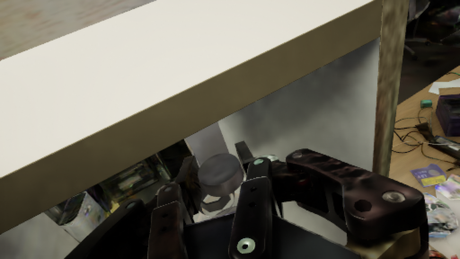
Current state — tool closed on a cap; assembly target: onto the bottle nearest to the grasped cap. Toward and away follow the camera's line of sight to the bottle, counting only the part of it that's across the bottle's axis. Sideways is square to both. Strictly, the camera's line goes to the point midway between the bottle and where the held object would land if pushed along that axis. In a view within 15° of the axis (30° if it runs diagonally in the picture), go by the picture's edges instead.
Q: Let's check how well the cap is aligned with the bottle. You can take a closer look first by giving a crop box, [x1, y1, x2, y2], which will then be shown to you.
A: [160, 110, 280, 230]
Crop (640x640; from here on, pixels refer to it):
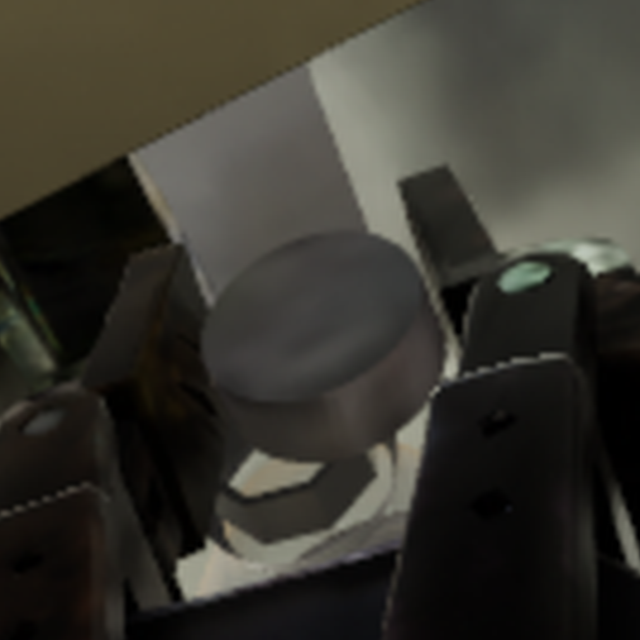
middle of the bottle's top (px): (276, 430)
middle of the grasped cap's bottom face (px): (338, 371)
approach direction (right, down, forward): [0.28, 0.78, 0.56]
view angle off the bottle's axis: 45°
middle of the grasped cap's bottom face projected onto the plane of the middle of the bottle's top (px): (352, 404)
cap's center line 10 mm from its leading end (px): (312, 315)
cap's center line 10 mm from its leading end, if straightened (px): (313, 315)
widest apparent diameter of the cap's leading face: 228 px
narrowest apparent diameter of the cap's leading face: 159 px
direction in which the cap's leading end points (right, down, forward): [0.29, 0.78, 0.56]
